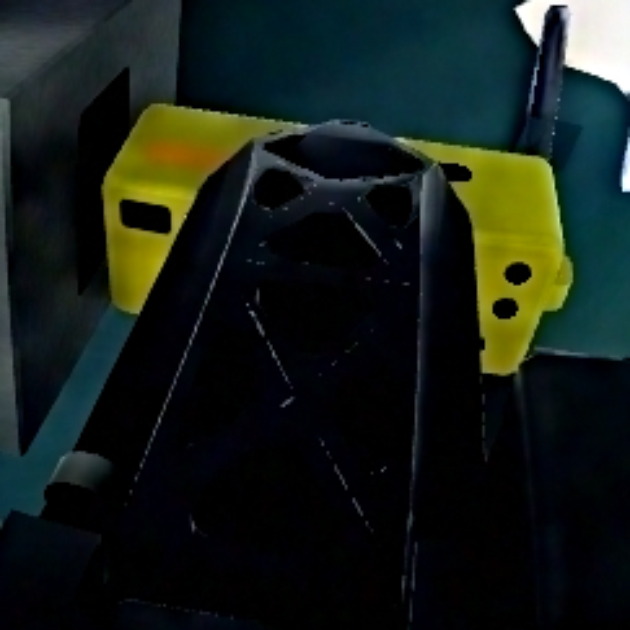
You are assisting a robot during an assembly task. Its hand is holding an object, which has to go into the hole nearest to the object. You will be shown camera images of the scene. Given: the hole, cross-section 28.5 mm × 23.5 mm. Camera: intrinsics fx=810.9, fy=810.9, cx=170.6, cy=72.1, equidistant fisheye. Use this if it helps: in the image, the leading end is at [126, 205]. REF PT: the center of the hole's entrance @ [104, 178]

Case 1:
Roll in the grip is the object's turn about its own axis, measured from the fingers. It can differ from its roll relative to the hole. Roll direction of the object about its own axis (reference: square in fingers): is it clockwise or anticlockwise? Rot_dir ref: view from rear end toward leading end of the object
Anticlockwise
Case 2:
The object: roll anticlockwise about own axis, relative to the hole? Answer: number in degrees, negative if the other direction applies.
11
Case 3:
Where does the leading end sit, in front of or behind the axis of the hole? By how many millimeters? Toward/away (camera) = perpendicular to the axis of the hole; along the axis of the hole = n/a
Behind, 2.9 mm
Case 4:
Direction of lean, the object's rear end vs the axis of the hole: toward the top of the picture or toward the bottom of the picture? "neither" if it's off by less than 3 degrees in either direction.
neither
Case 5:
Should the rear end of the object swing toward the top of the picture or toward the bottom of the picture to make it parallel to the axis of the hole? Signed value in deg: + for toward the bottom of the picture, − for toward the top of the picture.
-1
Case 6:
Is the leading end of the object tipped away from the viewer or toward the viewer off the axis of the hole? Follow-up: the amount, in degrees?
Away, 2 degrees
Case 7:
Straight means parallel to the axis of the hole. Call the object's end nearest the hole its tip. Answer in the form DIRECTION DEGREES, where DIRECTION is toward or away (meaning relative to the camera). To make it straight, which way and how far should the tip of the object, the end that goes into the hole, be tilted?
toward 2
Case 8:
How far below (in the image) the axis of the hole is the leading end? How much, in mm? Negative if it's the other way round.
3.5
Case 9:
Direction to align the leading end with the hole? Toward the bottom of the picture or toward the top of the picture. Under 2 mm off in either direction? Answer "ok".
Up
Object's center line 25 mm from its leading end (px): [293, 234]
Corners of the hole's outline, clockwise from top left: [130, 61], [125, 224], [77, 301], [77, 117]
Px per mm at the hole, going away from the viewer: 1.9
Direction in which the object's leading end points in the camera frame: [-0.96, -0.13, 0.25]
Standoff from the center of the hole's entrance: 3.2 mm
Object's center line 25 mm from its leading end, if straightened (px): [294, 232]
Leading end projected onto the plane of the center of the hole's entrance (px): [105, 202]
